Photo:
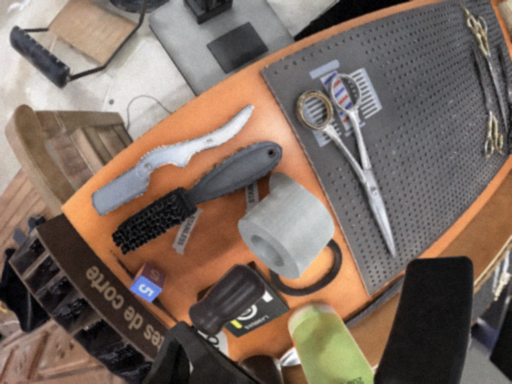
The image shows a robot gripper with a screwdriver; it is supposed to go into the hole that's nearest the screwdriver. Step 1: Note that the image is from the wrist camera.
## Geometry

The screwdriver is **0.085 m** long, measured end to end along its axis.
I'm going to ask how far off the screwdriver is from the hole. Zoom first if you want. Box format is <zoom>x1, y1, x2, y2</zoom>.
<zoom>160, 210, 310, 360</zoom>
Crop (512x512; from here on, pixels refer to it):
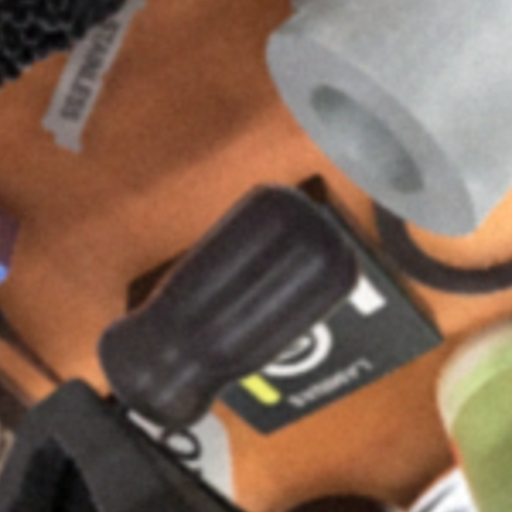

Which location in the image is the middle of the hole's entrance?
[365, 141]

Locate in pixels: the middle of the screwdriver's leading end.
[326, 217]

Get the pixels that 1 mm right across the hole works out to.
5.7

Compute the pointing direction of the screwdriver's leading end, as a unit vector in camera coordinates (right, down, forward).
[0.72, -0.64, 0.27]

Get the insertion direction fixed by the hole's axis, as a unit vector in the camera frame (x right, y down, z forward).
[0.68, -0.58, 0.44]

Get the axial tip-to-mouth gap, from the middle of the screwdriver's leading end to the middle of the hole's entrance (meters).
0.0140 m

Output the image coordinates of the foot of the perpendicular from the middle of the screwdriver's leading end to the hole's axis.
[309, 196]

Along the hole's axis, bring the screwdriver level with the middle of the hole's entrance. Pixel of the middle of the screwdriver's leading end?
[380, 162]

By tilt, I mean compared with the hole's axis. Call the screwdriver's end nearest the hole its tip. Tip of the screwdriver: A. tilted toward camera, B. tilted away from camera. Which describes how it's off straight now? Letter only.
A

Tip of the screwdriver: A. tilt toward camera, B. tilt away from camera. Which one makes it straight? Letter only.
B

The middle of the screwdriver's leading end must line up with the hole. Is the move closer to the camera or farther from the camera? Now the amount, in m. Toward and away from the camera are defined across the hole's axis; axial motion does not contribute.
Closer, 0.0026 m
